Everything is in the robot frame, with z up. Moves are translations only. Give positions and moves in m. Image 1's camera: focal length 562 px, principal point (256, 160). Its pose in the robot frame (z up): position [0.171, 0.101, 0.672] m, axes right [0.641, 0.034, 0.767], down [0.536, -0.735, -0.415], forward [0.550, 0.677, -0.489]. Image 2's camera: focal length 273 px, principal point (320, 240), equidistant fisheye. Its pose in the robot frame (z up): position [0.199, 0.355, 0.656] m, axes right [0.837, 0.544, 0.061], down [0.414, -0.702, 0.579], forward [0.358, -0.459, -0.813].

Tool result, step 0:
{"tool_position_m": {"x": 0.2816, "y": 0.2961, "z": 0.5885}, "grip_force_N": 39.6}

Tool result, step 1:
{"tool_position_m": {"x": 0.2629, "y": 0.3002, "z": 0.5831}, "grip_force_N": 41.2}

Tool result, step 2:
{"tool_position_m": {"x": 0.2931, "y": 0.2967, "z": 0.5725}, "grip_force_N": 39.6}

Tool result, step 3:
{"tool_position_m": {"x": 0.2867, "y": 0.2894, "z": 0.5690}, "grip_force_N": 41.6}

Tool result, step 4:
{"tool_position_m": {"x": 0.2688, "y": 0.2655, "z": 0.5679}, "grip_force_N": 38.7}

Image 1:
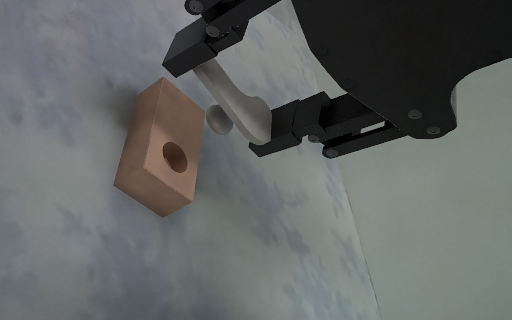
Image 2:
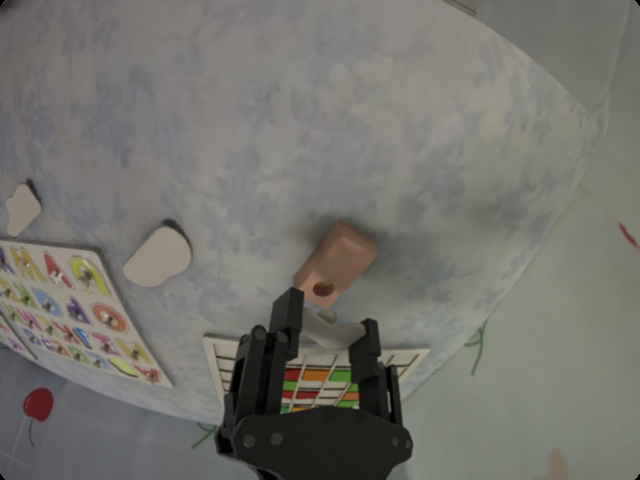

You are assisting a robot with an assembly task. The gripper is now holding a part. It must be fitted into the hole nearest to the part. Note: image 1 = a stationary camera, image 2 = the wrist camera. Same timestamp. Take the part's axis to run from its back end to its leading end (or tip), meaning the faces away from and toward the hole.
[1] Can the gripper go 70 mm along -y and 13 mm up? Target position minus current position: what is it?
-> {"x": 0.0000, "y": -0.0700, "z": 0.0130}
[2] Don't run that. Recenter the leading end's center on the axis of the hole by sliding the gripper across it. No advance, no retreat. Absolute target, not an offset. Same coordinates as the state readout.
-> {"x": 0.2713, "y": 0.2627, "z": 0.5679}
